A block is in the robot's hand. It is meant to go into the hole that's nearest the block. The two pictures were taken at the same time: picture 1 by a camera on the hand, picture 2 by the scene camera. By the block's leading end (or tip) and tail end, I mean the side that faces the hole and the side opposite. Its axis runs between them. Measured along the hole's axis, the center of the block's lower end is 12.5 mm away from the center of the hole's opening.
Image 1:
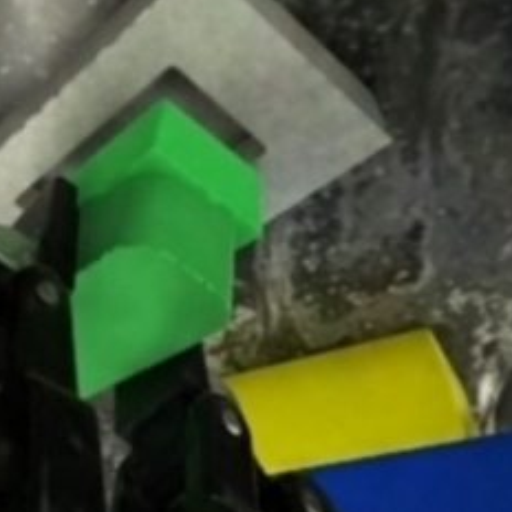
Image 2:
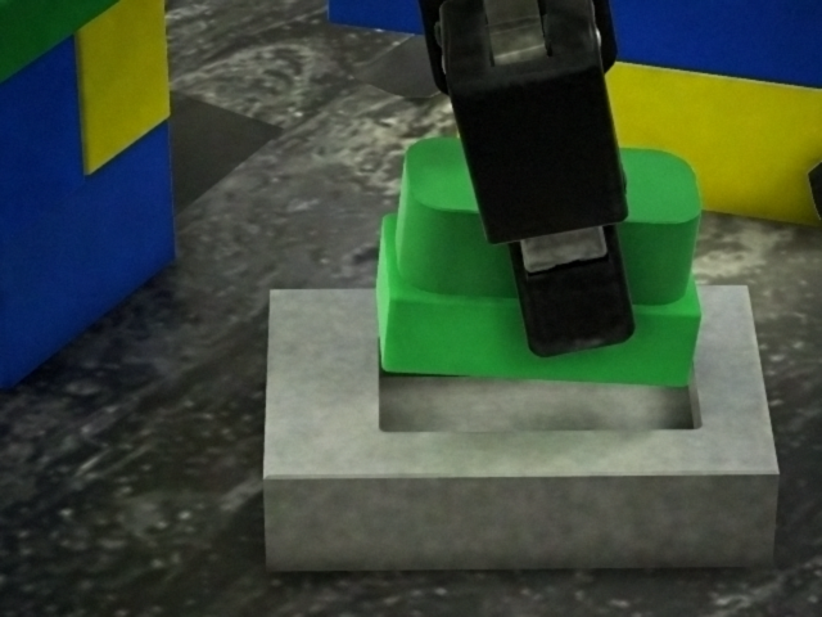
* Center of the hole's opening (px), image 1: [131, 177]
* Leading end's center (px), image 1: [127, 200]
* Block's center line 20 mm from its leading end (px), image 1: [112, 262]
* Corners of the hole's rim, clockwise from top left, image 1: [11, 201], [172, 63], [269, 150], [98, 270]
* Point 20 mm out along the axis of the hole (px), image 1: [123, 227]
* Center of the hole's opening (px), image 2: [537, 380]
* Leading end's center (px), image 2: [530, 335]
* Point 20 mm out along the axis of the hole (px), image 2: [539, 302]
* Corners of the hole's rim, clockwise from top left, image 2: [378, 334], [689, 331], [702, 429], [379, 432]
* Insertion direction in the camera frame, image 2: [0.00, 0.82, 0.58]
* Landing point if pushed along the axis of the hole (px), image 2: [529, 384]
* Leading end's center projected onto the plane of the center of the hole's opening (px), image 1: [132, 171]

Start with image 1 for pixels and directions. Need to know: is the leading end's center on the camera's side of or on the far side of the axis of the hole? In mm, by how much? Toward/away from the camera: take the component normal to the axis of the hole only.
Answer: 2.2 mm to the camera's side

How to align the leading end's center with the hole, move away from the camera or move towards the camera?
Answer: Away

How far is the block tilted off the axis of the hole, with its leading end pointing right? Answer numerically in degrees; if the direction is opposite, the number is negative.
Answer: +3

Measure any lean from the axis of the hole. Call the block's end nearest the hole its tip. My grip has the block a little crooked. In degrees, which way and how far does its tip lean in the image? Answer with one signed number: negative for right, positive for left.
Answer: -3°

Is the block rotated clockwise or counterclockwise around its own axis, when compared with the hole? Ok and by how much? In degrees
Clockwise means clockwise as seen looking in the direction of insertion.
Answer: 2° counterclockwise

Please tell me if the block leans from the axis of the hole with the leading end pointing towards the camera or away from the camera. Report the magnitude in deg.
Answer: 5° towards
